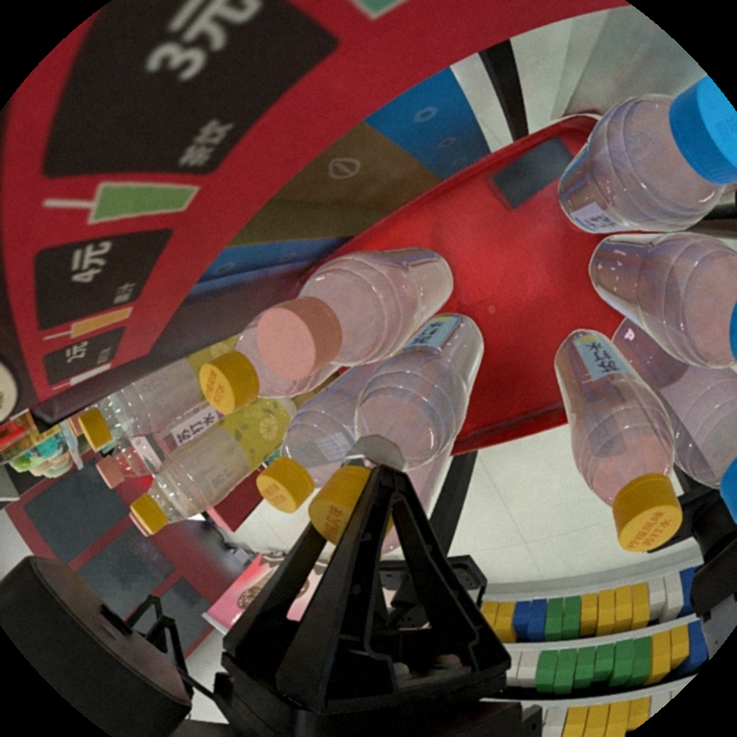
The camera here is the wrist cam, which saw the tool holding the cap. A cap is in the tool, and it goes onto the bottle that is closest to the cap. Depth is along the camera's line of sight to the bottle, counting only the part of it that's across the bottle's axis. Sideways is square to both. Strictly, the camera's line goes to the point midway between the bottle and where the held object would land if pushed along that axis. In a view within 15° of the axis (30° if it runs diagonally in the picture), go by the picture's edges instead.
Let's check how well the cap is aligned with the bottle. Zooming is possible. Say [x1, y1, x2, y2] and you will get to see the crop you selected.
[300, 420, 440, 560]
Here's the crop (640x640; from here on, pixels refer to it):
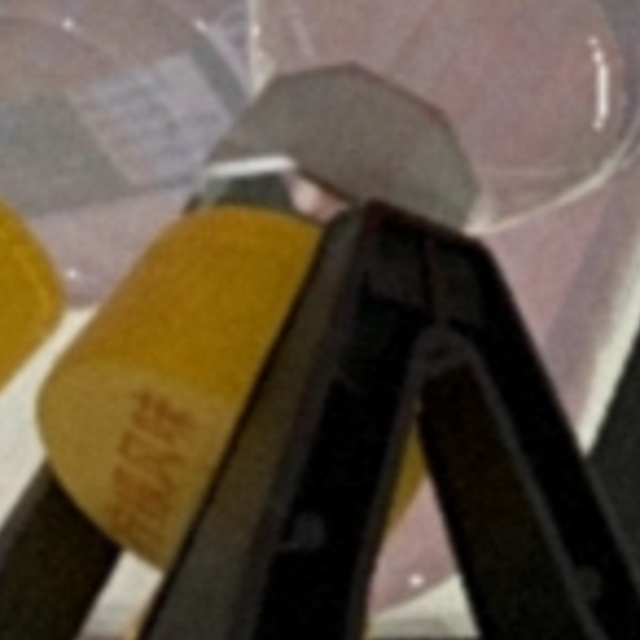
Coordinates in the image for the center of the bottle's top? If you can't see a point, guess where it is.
(294,262)
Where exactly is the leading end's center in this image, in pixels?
(295,348)
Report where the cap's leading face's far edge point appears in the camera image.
(238,427)
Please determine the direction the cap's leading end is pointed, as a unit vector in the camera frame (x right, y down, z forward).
[0.44, -0.36, 0.82]
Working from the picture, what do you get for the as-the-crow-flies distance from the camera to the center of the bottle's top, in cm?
13.5 cm
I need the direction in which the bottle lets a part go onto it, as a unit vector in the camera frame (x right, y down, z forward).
[0.43, -0.38, 0.82]
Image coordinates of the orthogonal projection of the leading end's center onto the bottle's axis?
(240,339)
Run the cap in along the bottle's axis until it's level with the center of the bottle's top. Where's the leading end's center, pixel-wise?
(348,268)
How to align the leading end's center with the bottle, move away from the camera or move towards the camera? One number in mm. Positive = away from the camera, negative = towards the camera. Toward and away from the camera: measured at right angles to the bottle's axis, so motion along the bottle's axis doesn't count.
3.5
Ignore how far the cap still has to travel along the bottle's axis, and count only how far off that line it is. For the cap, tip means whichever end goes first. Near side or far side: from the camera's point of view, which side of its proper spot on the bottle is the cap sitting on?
Near side
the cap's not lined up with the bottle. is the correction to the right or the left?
to the left
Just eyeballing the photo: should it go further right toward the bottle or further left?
It should go further left.
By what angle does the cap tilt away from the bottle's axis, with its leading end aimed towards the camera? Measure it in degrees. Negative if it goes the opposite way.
-1
